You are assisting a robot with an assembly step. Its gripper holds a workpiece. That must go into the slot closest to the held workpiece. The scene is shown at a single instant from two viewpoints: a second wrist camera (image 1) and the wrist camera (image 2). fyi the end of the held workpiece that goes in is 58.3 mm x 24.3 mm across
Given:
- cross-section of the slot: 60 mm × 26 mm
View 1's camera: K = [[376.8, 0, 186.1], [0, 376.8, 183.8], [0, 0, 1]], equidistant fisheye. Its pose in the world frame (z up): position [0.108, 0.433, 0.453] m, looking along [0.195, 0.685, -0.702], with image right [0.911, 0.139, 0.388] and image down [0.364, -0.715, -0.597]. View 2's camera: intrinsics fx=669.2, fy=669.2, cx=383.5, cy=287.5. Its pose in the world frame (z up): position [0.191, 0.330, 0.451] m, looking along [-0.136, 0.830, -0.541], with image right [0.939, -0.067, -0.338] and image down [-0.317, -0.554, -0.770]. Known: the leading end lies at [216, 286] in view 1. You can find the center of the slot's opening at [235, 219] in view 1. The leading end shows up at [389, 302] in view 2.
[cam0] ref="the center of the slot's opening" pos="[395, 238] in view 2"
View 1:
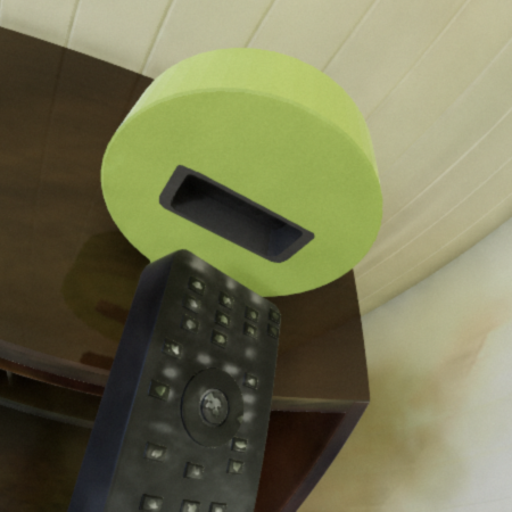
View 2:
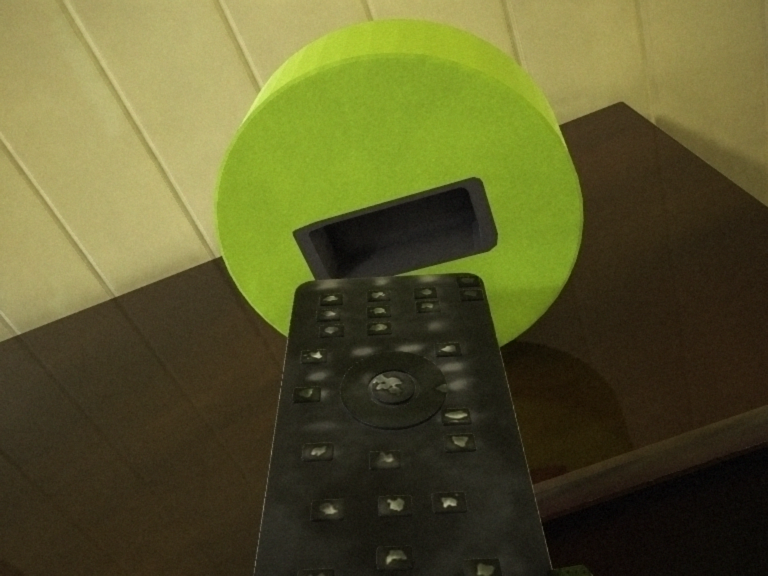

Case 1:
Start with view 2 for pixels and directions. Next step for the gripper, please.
Swing the workpiece's rear end 4° to the left, pivoting on its leading end. Roll it 17° anticlockwise, as seen from its rear end. Move the workpiece 2 mm nearer to the camera. Then slide it straight in.
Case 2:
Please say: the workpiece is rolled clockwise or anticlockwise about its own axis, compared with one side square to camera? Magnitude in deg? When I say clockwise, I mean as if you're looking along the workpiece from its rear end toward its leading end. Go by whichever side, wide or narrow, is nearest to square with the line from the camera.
0°
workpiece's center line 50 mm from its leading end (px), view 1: [191, 408]
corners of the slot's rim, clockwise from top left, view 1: [189, 171], [304, 233], [273, 259], [167, 206]
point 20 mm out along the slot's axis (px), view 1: [227, 253]
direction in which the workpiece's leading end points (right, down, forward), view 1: [0.20, -0.71, 0.67]
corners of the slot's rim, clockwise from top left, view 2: [306, 230], [466, 185], [485, 246], [333, 285]
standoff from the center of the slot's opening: 36 mm
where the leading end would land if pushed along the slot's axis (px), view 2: [395, 242]
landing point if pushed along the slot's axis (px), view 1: [232, 220]
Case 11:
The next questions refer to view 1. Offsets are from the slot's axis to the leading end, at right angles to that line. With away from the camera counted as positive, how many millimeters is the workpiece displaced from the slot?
1 mm
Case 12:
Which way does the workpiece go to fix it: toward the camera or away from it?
Toward the camera, 1 mm.
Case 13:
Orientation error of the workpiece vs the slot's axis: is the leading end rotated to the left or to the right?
left
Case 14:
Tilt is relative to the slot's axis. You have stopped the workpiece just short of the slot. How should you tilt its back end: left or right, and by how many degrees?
Left, 3°
